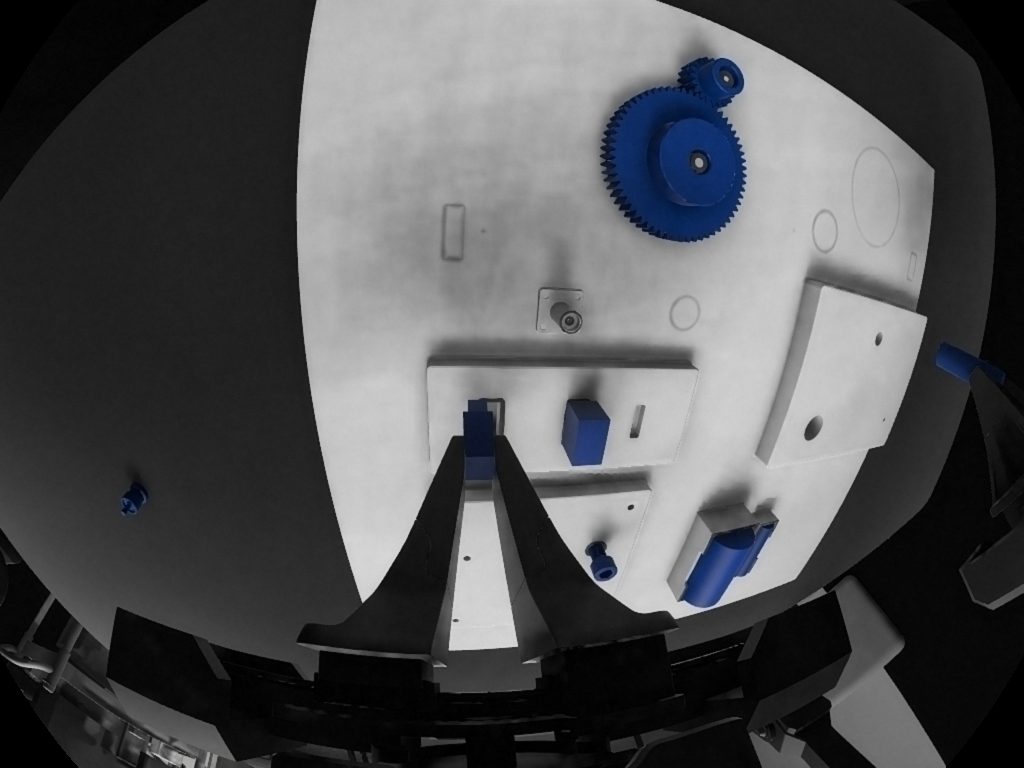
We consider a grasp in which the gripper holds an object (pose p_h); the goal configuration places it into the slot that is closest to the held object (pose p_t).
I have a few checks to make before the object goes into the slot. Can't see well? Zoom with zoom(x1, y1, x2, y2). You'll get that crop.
zoom(370, 340, 520, 490)
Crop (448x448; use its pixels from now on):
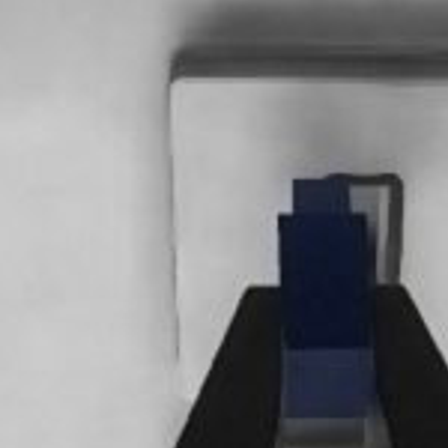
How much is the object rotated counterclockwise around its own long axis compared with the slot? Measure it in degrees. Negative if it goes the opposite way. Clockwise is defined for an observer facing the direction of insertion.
2
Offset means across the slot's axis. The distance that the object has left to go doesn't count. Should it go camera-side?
No.
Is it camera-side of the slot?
Yes.
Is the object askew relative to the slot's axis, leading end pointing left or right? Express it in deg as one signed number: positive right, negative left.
3
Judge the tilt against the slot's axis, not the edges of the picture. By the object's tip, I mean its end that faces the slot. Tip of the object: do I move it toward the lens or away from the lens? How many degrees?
Away from the lens, 4°
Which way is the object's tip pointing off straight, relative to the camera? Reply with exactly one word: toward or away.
toward
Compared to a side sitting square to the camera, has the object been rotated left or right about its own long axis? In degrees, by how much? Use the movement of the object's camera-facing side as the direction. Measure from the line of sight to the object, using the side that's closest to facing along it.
Right, 2°
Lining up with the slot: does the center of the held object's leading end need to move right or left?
Right
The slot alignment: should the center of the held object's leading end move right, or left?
Right
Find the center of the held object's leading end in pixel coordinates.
(320, 242)
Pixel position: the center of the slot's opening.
(359, 250)
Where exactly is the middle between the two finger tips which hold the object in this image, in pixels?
(316, 308)
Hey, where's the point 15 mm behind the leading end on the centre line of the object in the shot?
(323, 317)
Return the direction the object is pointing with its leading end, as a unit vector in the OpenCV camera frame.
[-0.10, -0.48, 0.87]
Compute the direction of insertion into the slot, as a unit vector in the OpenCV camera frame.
[-0.14, -0.41, 0.90]
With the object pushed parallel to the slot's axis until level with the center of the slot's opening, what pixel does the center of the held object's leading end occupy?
(315, 200)
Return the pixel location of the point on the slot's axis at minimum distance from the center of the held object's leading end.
(367, 293)
